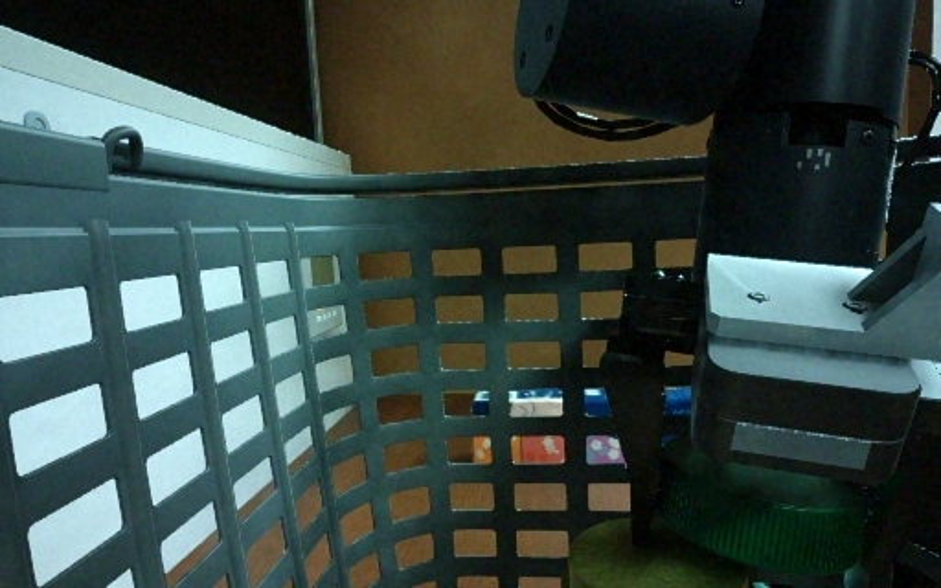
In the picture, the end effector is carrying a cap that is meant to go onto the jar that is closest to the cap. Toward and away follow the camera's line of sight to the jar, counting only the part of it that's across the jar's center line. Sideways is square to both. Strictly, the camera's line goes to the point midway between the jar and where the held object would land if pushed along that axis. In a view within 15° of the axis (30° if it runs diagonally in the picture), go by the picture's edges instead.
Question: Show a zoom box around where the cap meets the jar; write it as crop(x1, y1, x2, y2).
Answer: crop(411, 58, 941, 588)
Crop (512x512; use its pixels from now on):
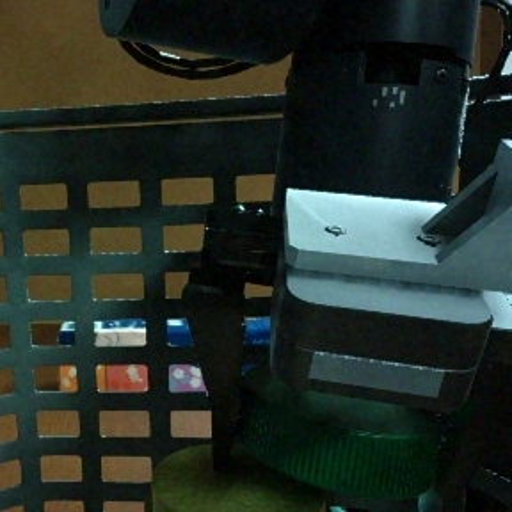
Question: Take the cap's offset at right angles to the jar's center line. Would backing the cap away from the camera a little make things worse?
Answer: Yes
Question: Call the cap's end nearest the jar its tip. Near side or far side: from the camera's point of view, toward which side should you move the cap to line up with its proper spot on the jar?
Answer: Near side
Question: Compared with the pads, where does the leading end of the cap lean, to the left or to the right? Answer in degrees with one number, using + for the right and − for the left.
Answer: -0.5
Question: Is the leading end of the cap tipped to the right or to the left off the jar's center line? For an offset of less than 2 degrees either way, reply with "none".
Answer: Left
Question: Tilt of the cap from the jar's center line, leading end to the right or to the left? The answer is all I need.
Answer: Left
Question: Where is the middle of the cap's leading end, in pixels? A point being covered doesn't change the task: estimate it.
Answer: (327, 447)
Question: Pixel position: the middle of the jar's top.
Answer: (234, 480)
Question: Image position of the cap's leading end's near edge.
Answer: (336, 492)
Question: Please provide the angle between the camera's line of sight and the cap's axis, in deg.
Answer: 67.7 degrees
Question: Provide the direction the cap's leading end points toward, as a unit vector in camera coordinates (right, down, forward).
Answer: [-0.09, 0.99, 0.12]
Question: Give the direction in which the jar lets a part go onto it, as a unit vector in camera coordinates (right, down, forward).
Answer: [0.05, 0.99, 0.10]
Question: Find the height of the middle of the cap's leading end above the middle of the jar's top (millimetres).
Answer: 8.4 mm
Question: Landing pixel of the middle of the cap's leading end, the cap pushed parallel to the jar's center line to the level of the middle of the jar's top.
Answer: (327, 469)
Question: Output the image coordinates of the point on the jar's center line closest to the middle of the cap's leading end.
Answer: (234, 458)
